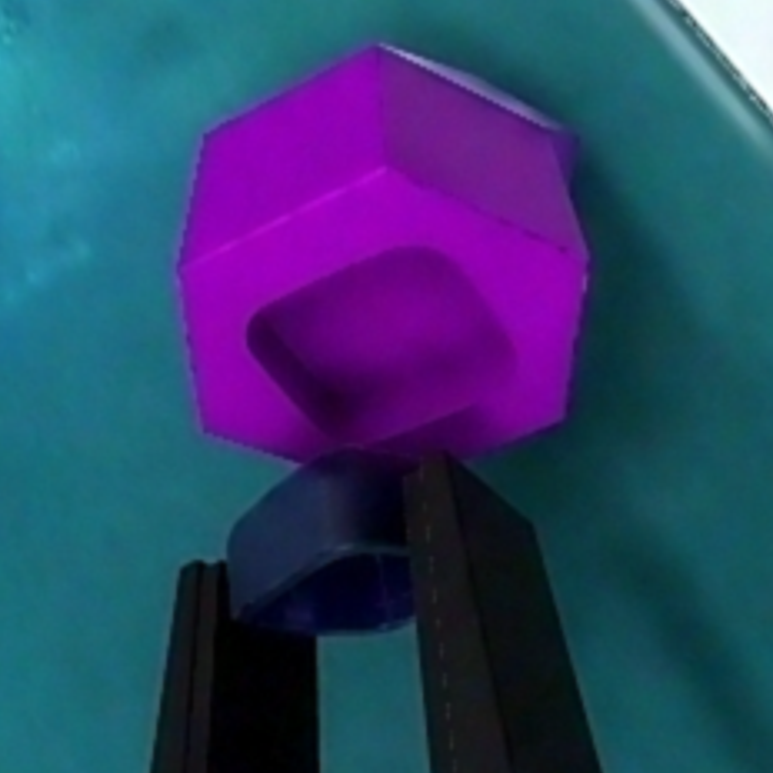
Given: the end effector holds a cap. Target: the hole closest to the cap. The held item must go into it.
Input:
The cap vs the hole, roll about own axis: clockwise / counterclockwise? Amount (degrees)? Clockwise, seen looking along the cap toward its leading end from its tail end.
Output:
26° counterclockwise

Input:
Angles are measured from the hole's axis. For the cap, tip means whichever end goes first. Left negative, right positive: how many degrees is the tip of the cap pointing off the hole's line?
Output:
-8°

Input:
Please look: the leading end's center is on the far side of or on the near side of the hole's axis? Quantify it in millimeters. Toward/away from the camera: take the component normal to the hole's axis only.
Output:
21.3 mm to the far side

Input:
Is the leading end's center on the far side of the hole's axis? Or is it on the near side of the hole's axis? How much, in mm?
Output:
21.3 mm to the far side

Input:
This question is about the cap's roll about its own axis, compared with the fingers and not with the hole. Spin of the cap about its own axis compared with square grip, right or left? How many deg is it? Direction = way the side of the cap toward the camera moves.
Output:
21° left

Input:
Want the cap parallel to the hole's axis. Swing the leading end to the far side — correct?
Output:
yes

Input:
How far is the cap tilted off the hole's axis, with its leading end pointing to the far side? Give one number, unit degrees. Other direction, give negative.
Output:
-14
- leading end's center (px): [350, 486]
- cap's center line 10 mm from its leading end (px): [361, 555]
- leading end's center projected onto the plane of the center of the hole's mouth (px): [349, 454]
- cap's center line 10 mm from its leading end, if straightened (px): [351, 548]
